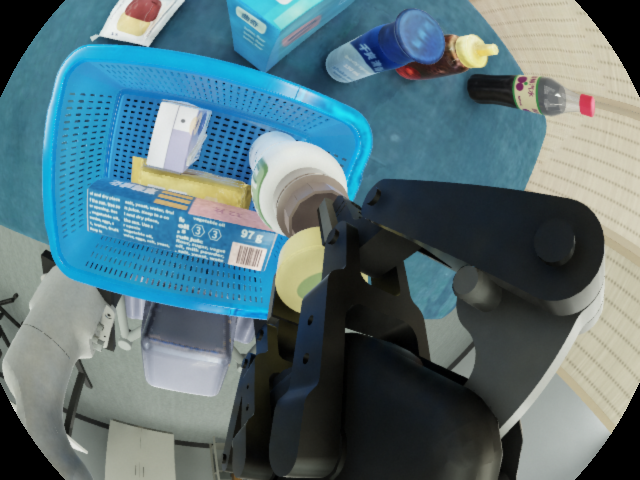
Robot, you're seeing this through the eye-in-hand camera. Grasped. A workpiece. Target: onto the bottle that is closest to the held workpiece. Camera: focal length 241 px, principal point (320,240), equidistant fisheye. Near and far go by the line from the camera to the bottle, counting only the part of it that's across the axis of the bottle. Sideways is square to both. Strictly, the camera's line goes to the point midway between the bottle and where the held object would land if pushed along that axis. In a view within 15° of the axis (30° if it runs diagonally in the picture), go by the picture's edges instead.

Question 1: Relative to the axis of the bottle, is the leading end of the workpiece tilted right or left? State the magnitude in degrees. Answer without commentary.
12.2° right

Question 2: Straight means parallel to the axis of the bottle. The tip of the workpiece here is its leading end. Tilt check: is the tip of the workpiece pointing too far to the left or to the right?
right

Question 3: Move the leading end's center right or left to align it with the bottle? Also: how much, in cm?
1.09 cm right

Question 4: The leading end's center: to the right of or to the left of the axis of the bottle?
Left

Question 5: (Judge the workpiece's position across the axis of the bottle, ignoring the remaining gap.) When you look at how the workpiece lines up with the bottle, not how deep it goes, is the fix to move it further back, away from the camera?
No

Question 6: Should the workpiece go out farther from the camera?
No

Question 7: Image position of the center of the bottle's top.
(322,223)

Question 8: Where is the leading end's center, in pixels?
(320,262)

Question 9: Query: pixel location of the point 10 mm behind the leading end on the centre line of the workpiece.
(321,275)

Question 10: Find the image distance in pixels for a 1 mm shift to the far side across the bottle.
1.7

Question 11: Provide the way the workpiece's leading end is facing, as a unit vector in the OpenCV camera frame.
[-0.06, -0.50, 0.86]

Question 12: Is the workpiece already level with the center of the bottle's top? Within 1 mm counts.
No

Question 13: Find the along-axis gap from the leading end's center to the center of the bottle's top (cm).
1.07

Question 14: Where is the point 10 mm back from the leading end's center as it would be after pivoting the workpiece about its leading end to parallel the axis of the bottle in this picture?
(326,274)

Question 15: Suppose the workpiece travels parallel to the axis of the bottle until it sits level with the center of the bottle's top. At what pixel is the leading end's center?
(314,251)

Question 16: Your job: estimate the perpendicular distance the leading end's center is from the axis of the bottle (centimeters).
1.62
